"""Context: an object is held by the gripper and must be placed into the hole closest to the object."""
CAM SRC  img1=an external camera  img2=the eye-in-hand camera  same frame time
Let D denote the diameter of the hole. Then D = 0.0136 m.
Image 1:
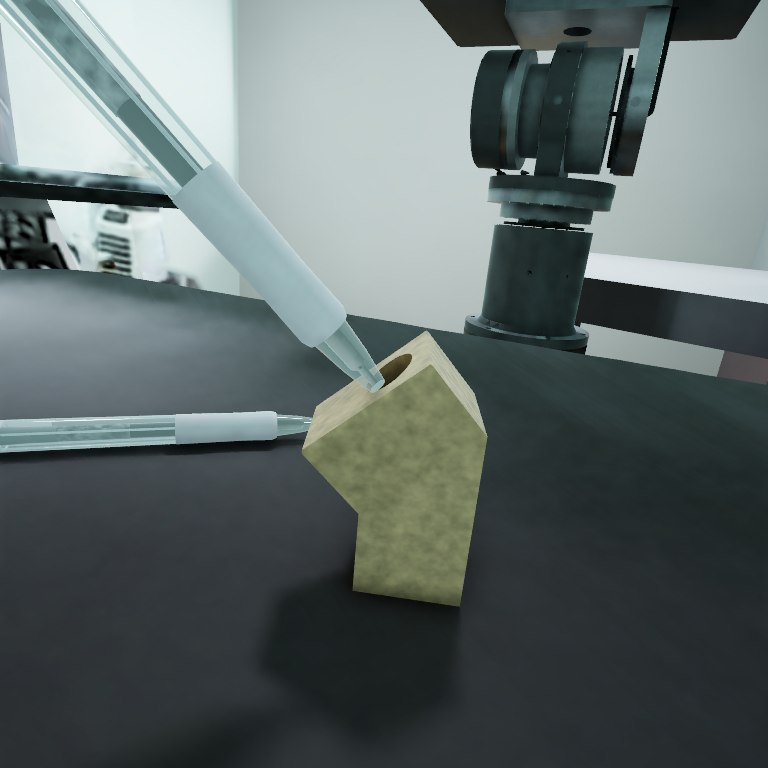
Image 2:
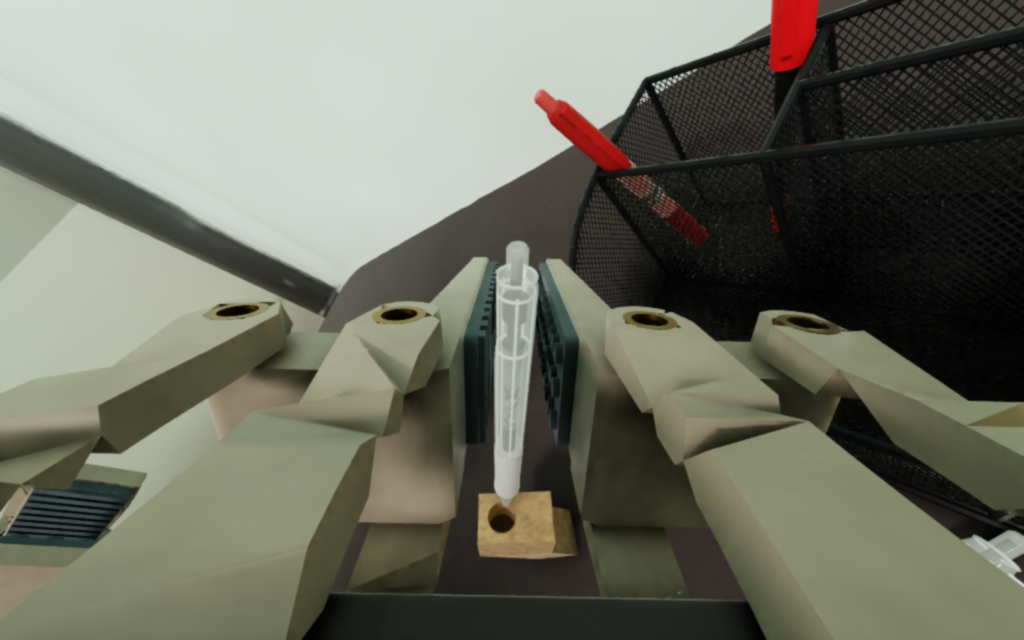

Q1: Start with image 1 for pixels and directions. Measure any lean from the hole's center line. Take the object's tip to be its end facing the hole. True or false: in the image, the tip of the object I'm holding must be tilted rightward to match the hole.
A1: False

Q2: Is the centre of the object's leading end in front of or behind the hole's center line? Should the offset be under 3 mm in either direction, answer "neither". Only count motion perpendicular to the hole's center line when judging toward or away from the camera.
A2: In front

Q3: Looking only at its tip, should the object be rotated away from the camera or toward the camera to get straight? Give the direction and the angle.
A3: Toward the camera, 2°

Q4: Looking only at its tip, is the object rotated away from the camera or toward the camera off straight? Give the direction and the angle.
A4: Away from the camera, 2°

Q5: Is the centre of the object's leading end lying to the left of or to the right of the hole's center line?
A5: Left

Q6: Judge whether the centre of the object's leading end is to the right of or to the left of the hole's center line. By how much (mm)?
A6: Left, 4.0 mm
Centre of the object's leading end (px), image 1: (377, 386)
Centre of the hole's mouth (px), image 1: (388, 372)
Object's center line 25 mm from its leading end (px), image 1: (303, 302)
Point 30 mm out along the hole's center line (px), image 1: (306, 270)
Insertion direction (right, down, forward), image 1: [0.60, 0.73, 0.31]
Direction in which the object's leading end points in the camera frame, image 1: [0.62, 0.70, 0.35]
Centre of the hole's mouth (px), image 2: (501, 517)
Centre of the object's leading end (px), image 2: (506, 502)
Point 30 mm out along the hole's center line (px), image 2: (501, 494)
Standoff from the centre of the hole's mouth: 1.0 mm
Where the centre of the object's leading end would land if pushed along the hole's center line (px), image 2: (506, 502)
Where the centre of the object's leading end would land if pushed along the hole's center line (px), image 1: (380, 389)

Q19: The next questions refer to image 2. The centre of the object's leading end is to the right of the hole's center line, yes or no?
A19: Yes

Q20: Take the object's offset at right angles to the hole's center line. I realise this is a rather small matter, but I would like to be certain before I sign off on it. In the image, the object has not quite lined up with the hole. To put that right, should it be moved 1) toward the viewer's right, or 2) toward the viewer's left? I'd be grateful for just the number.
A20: 2

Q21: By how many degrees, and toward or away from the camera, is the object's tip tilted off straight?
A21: 3 degrees, toward the camera.

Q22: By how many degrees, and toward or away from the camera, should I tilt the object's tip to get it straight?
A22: 3 degrees, away from the camera.
